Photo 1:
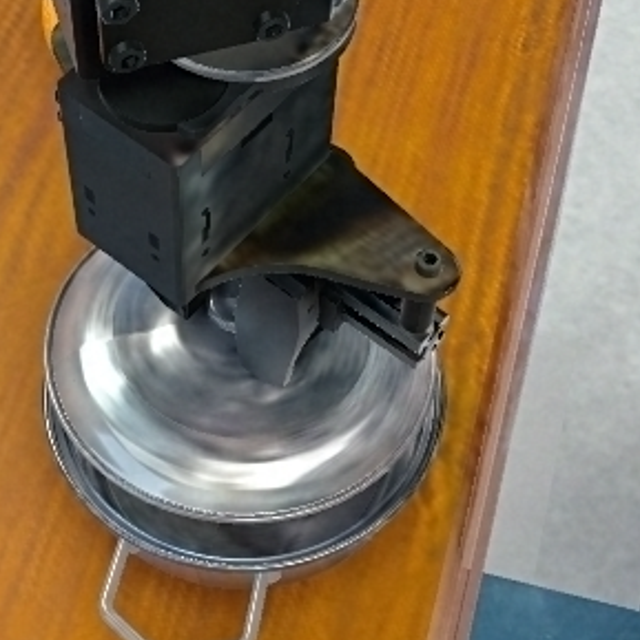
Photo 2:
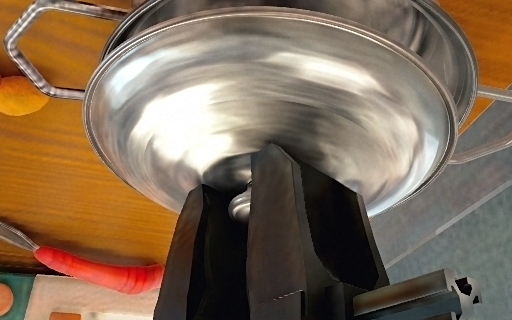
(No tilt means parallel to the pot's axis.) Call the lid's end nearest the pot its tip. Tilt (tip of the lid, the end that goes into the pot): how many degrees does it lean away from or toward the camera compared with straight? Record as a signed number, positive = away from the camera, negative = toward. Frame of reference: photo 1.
-2.2°
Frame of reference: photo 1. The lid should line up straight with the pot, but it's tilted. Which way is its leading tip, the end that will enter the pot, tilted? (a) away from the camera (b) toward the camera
b
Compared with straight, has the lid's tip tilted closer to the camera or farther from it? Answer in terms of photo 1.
Closer to the camera.
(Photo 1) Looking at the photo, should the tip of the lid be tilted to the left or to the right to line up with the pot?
To the right.
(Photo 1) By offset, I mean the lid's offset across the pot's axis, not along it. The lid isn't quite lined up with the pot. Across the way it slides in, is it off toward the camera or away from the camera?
away
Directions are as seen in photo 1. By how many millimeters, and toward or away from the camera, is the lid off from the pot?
4 mm away from the camera.
